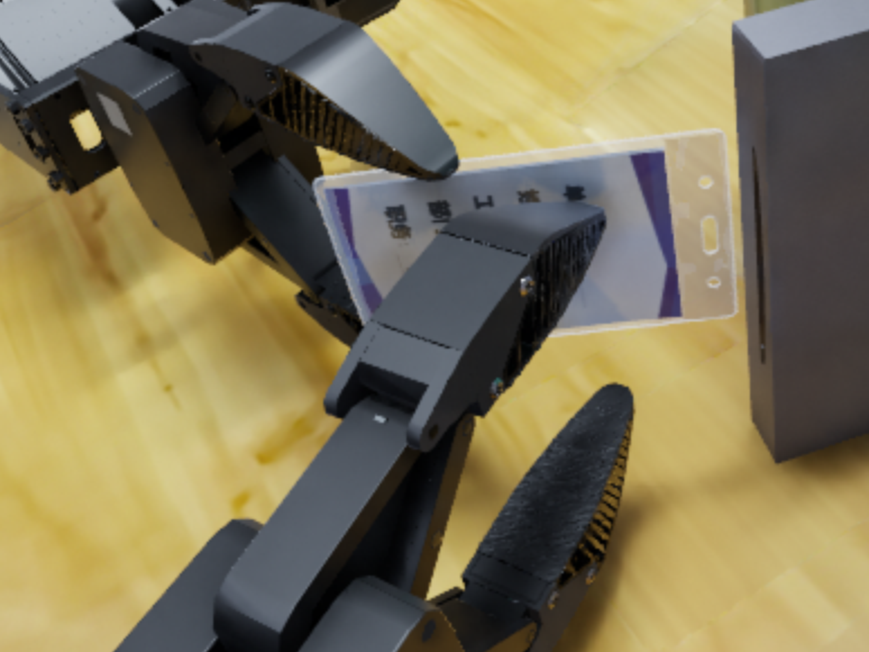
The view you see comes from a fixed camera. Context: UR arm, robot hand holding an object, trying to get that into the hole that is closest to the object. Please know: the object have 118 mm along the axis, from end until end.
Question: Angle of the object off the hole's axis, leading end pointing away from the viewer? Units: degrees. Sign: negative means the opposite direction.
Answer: -11

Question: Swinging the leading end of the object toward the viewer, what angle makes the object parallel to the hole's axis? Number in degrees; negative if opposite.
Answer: -11

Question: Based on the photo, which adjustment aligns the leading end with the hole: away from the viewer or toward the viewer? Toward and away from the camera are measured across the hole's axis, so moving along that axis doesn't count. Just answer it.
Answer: Away
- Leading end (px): (733, 230)
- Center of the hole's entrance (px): (760, 267)
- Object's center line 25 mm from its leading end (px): (648, 240)
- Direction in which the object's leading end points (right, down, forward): [0.99, -0.12, -0.07]
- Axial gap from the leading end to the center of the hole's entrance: 9 mm
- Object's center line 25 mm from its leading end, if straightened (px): (653, 255)
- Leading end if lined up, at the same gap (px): (734, 276)
